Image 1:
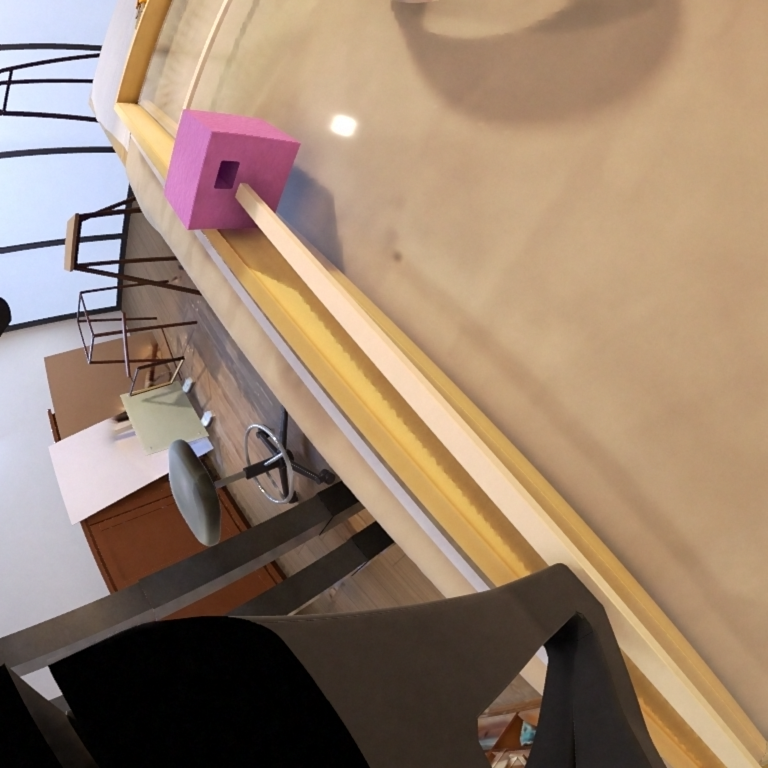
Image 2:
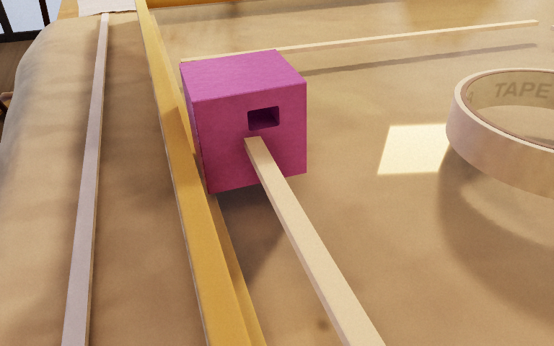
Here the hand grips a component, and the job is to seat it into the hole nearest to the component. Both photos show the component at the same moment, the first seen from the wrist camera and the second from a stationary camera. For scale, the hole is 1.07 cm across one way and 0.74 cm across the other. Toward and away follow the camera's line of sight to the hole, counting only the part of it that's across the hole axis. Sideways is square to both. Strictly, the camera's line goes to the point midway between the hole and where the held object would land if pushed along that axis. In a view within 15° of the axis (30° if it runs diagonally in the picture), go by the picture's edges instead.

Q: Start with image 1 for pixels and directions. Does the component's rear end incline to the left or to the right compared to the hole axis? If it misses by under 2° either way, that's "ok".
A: ok
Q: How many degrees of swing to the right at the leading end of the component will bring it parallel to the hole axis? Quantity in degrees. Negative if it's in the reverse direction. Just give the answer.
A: -1
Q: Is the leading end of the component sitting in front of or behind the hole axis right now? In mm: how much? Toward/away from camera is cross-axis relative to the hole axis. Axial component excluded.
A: behind, 8 mm
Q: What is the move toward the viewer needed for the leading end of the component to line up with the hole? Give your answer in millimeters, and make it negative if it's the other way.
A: 8
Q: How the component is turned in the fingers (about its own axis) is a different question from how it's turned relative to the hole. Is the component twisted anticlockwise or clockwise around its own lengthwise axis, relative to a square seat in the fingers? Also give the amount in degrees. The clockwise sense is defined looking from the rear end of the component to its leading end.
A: anticlockwise, 10°
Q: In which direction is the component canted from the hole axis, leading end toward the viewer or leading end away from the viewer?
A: away
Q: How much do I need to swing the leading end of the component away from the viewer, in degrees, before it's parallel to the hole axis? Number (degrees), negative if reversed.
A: -3
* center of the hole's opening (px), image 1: [226, 175]
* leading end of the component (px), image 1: [241, 190]
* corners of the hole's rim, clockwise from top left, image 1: [221, 160], [240, 161], [232, 189], [213, 188]
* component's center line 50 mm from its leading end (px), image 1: [309, 261]
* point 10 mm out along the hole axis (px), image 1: [237, 185]
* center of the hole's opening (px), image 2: [263, 118]
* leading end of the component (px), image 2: [252, 141]
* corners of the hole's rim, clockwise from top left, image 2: [246, 111], [278, 105], [279, 125], [248, 131]
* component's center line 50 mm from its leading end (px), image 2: [309, 235]
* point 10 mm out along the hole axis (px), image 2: [272, 132]
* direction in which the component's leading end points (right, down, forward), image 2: [-0.32, -0.50, 0.80]
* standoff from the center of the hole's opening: 2 mm
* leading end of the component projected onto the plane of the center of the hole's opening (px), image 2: [250, 138]
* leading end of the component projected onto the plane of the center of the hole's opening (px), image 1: [239, 188]
